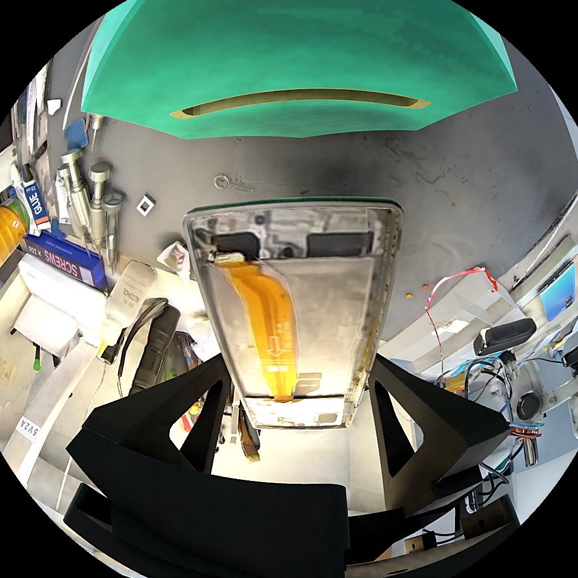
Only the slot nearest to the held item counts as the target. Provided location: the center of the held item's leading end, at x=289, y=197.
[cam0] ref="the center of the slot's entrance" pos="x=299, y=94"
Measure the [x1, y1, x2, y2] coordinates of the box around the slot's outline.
[182, 88, 417, 115]
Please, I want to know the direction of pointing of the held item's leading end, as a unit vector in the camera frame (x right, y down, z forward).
[-0.06, -0.83, -0.55]
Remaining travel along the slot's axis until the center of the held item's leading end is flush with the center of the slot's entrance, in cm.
3.43 cm
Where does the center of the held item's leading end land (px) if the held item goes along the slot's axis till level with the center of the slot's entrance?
x=283, y=95
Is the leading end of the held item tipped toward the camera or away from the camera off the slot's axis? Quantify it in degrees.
9 degrees toward
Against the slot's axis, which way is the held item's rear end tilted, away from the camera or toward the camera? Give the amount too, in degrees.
9 degrees away
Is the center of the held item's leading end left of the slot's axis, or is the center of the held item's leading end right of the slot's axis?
Left
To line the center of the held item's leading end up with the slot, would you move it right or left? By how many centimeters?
0.47 cm right
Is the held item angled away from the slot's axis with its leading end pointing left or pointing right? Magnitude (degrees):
0 degrees
